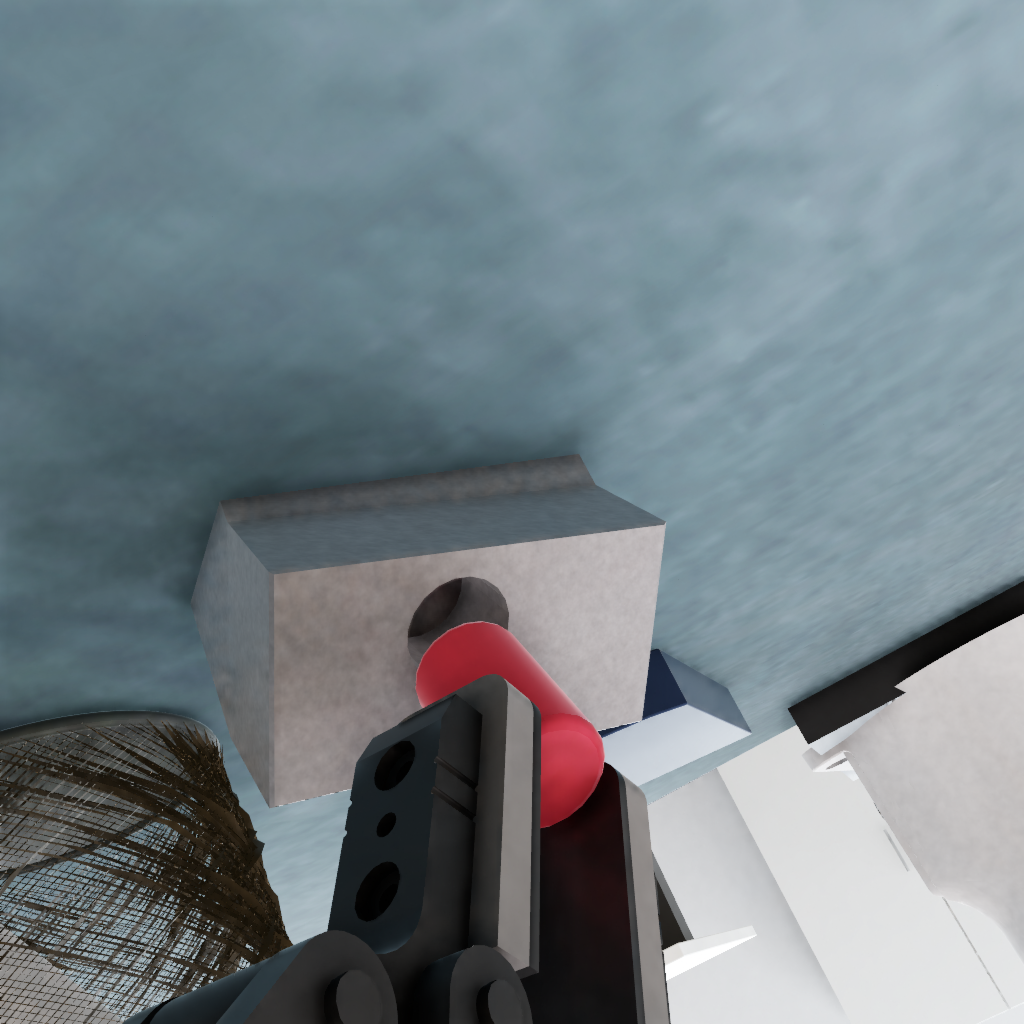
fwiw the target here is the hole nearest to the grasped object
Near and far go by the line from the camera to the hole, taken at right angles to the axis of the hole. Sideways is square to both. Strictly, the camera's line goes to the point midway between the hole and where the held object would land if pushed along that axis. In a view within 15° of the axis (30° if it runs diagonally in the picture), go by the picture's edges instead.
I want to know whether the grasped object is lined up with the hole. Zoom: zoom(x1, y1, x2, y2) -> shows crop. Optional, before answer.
zoom(310, 520, 620, 830)
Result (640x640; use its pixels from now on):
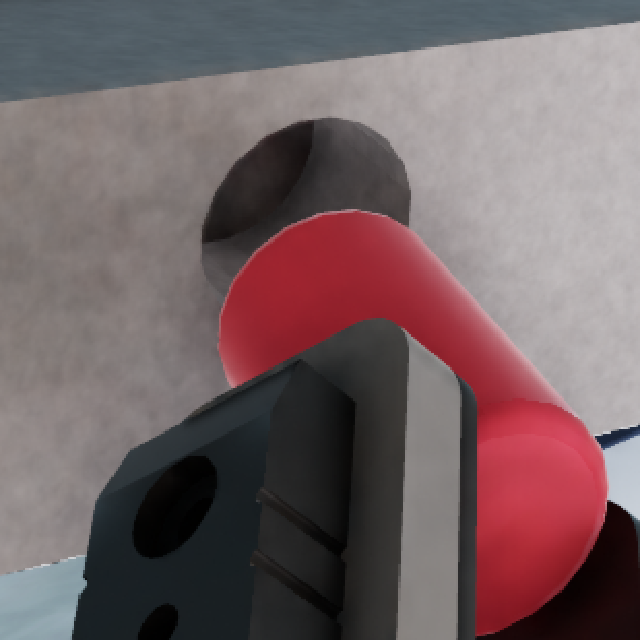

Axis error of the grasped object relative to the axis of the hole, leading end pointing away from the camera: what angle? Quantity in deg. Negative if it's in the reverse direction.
1

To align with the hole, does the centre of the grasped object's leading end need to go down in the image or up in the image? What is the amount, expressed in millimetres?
Up, 3.8 mm

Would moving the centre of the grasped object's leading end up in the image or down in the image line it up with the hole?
Up

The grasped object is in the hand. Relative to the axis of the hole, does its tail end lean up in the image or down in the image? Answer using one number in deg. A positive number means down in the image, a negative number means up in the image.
5

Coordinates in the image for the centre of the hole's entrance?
(308, 226)

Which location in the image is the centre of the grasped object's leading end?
(323, 308)

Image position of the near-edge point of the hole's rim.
(237, 159)

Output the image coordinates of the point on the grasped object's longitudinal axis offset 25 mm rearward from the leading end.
(467, 496)

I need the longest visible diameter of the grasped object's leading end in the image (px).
236 px

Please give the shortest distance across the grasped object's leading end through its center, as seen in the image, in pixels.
186 px

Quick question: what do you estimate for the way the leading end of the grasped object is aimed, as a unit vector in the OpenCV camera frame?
[-0.41, -0.36, 0.84]

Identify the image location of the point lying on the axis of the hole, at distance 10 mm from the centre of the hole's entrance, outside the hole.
(368, 280)

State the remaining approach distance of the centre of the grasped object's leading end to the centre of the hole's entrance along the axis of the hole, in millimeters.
9.0 mm

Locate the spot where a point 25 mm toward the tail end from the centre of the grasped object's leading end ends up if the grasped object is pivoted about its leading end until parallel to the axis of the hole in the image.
(496, 474)

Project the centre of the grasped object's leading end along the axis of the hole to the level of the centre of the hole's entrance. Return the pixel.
(272, 258)

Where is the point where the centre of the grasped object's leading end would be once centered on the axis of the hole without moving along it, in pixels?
(361, 274)
